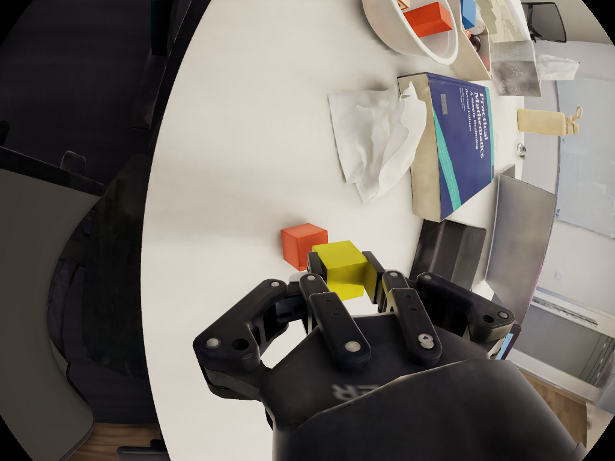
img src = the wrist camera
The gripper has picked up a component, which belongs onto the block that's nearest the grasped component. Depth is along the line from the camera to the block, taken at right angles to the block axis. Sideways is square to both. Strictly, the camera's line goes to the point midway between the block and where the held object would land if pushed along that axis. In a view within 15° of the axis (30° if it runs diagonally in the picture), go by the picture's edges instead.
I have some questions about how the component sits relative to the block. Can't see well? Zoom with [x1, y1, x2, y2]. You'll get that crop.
[280, 190, 400, 310]
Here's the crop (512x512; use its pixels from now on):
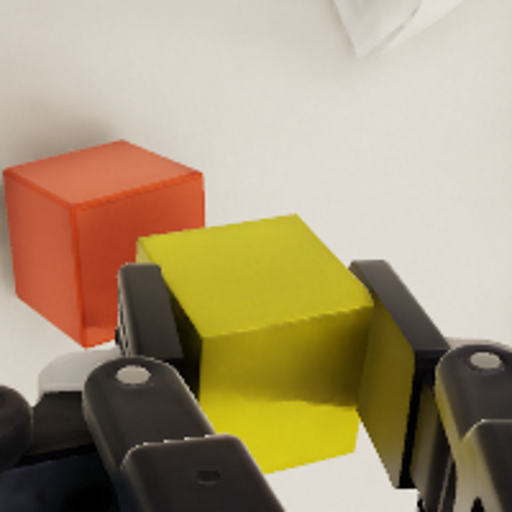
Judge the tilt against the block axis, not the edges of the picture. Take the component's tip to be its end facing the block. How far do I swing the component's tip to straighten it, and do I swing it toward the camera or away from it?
6°, toward the camera
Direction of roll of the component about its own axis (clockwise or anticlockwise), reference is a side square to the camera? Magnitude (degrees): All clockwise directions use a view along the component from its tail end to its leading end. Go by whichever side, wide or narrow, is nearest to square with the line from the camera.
clockwise, 31 deg
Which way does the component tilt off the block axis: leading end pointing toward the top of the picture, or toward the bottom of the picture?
up
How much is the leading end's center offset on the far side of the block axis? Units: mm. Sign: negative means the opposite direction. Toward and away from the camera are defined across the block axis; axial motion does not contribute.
0
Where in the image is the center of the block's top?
[146, 261]
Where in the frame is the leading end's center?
[214, 299]
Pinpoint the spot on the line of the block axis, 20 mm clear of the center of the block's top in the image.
[209, 296]
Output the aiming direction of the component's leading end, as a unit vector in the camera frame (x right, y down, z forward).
[-0.29, -0.43, 0.86]
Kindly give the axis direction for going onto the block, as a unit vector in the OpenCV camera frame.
[-0.53, -0.24, 0.81]
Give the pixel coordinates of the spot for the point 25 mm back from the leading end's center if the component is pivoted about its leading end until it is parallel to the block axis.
[309, 351]
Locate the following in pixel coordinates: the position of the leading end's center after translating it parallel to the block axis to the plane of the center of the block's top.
[147, 262]
